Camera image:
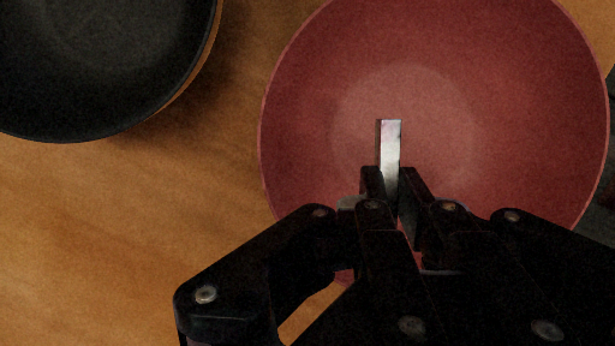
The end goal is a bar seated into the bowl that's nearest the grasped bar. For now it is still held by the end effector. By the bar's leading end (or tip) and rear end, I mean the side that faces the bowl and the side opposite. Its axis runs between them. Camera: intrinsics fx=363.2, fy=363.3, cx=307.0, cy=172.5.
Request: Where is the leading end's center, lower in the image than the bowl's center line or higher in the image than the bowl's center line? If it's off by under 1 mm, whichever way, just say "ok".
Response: Lower
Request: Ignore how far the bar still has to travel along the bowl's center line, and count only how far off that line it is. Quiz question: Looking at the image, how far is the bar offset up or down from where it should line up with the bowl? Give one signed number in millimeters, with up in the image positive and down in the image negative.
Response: -13.9 mm
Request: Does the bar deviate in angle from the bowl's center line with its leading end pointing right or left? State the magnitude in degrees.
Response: 2° left
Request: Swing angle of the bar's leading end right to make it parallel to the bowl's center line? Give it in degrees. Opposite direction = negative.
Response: 2
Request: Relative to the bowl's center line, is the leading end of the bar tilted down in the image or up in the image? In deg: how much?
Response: 3° down
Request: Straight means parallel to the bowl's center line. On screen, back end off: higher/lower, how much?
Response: Higher, 3°
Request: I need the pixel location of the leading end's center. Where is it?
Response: [383, 179]
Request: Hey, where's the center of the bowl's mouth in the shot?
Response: [429, 148]
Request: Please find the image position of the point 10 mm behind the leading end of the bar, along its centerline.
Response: [387, 182]
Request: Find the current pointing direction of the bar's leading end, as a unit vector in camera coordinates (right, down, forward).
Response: [0.00, -0.14, 0.99]
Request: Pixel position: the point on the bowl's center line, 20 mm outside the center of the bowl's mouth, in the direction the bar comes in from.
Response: [442, 154]
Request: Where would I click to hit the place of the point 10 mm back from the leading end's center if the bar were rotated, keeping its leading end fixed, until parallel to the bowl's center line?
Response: [386, 183]
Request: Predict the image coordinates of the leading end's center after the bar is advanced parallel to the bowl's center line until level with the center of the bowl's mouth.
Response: [380, 176]
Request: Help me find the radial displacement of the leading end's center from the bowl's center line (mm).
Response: 26.9
